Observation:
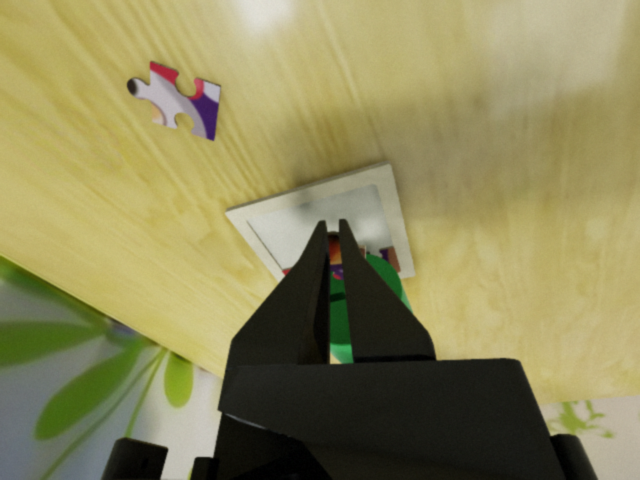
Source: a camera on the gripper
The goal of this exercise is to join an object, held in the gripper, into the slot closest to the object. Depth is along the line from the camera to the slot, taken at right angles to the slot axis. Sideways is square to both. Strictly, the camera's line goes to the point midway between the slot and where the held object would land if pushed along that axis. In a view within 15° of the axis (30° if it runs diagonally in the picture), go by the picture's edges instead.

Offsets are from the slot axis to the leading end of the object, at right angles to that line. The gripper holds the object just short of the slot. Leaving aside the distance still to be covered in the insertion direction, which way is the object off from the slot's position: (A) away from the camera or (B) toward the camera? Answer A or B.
A
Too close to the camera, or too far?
Too far.
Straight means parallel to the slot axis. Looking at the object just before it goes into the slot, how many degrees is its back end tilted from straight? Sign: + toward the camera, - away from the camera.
+16°
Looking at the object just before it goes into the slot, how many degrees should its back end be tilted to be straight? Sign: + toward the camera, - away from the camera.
-16°
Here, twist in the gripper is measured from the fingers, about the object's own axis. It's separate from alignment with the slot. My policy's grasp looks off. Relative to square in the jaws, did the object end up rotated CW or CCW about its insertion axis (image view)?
CW
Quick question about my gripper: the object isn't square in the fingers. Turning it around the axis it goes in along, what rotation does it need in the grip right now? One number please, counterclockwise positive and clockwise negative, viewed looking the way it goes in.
11°
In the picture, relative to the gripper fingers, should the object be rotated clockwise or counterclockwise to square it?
It should be rotated counterclockwise.
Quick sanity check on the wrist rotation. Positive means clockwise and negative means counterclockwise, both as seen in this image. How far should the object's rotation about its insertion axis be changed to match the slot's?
-13°
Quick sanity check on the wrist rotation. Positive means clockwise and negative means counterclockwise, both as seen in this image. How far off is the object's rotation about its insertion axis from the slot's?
13°
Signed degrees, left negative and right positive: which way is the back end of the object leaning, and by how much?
+10°
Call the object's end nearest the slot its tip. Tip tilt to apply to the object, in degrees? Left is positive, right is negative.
-10°
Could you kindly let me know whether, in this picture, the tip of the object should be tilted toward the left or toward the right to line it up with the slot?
The tip should be tilted toward the right.
